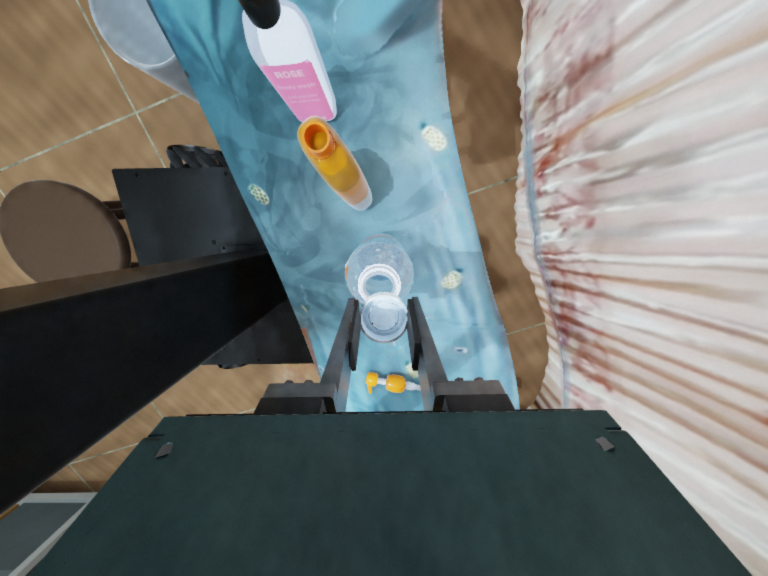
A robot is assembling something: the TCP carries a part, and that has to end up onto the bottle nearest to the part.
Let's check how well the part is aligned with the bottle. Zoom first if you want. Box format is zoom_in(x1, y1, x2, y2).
zoom_in(320, 250, 440, 370)
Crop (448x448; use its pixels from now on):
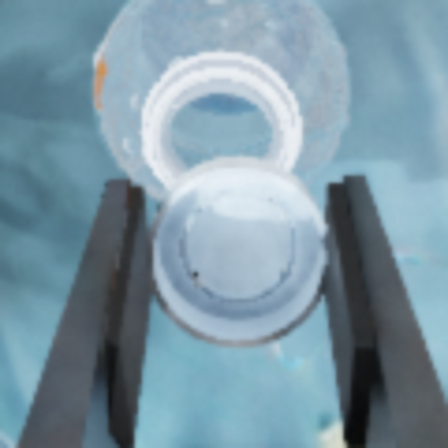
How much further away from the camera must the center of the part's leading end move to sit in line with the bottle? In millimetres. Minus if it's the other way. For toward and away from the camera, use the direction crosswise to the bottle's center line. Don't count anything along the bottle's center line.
-10.0
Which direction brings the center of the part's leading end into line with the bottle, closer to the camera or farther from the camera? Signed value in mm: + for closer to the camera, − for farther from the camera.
+10.0
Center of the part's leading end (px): (238, 240)
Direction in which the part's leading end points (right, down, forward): [0.00, -0.17, 0.99]
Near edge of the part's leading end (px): (240, 155)
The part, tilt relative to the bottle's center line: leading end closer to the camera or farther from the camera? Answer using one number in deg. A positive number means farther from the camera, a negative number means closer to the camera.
+5
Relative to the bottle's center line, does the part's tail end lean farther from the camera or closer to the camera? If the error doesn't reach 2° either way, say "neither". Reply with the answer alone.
Closer
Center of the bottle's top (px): (220, 147)
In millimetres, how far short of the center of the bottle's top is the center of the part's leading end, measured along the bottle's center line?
Unclear from this far: probably 16 to 36 mm. A closer look would help.
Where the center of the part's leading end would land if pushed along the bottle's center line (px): (237, 189)
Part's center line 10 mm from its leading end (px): (238, 256)
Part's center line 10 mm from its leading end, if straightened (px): (238, 260)
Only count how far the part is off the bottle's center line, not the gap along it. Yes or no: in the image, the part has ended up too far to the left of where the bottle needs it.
No
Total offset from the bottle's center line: 10.8 mm
